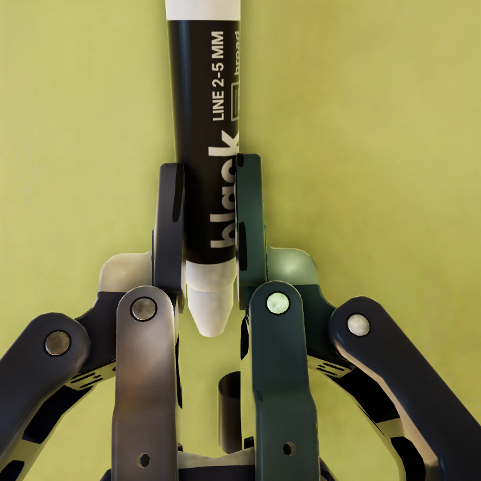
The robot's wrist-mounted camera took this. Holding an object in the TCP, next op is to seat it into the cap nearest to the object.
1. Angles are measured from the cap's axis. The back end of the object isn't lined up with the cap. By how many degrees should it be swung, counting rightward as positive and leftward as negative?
-4°
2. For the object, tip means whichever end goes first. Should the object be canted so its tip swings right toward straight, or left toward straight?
Right
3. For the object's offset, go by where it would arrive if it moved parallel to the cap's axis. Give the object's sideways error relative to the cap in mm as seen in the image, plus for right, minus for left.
-7.9 mm
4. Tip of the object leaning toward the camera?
No
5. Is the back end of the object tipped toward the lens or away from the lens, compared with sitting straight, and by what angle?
Toward the lens, 4°
